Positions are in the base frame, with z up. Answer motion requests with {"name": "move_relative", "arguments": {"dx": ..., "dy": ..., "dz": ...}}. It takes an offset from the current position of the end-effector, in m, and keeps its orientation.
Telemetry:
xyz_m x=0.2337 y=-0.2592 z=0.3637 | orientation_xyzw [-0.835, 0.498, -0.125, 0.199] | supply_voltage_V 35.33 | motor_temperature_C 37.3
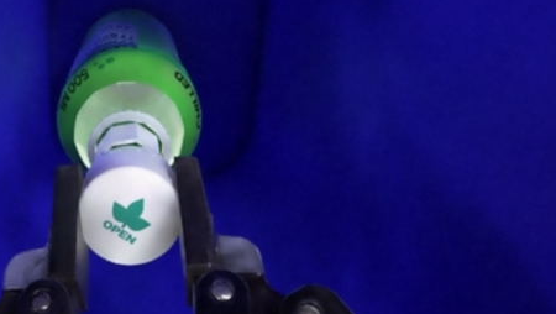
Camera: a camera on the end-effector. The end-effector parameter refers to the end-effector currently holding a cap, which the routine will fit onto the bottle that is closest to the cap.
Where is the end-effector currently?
x=0.2337 y=-0.2592 z=0.3637
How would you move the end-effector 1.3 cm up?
{"name": "move_relative", "arguments": {"dx": 0.0000, "dy": 0.0000, "dz": 0.0130}}
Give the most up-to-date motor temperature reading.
37.3 C
